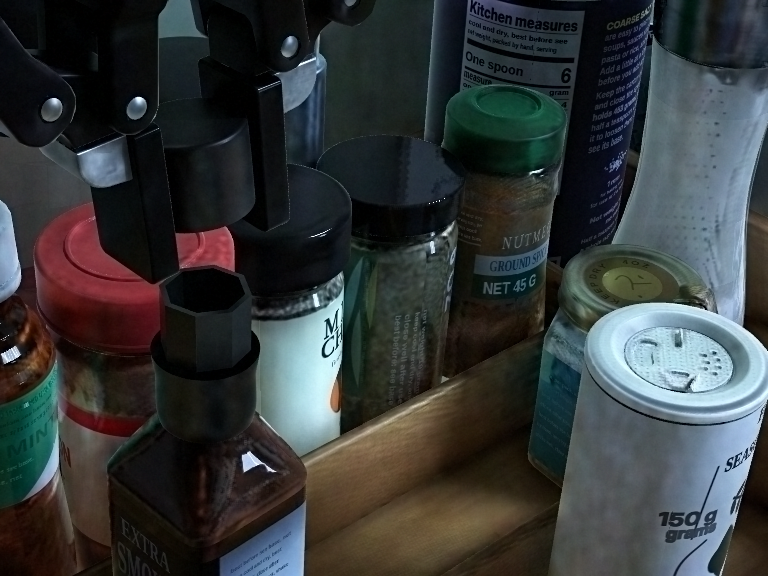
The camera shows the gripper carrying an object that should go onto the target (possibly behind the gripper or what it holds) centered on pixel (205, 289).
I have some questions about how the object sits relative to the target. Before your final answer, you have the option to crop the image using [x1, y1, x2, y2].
[40, 20, 370, 350]
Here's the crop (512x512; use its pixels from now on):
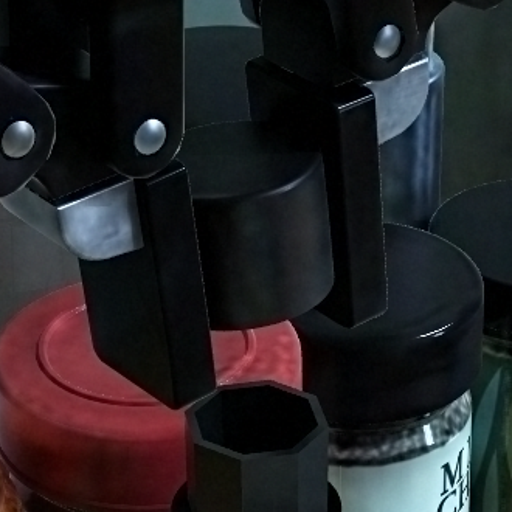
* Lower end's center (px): (244, 286)
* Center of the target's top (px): (256, 418)
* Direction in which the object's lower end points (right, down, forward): [0.07, 0.85, 0.52]
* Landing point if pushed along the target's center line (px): (246, 414)
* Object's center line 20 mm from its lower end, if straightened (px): (242, 162)
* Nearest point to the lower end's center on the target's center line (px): (254, 290)
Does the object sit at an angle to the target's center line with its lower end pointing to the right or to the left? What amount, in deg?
Right, 7°
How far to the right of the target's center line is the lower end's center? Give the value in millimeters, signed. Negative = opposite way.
-1
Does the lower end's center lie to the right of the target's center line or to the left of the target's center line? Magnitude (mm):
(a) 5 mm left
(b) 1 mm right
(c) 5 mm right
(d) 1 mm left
d
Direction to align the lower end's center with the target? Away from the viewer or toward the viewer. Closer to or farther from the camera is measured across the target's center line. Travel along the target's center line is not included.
Toward
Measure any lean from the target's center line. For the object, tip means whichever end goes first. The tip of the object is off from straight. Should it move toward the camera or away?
away
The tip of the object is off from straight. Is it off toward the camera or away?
toward
